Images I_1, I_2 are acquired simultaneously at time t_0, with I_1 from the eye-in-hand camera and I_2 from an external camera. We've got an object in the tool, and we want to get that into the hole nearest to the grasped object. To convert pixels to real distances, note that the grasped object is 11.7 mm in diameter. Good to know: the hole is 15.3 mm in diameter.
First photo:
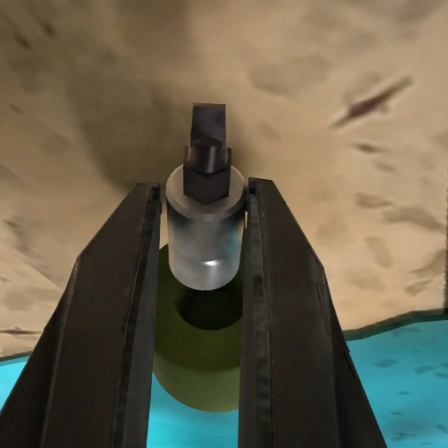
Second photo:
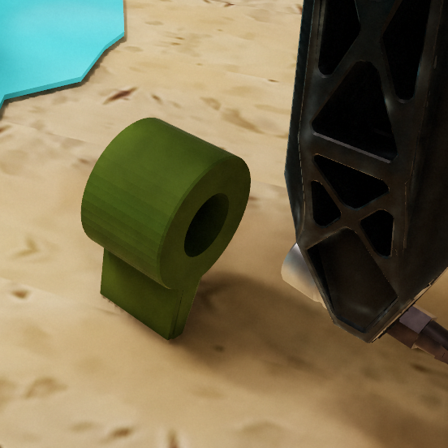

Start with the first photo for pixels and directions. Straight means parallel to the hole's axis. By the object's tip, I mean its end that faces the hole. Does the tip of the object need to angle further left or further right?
Further right

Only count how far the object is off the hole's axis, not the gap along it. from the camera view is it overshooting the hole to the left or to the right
to the left

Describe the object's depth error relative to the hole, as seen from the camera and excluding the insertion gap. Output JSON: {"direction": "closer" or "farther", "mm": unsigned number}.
{"direction": "closer", "mm": 5.0}
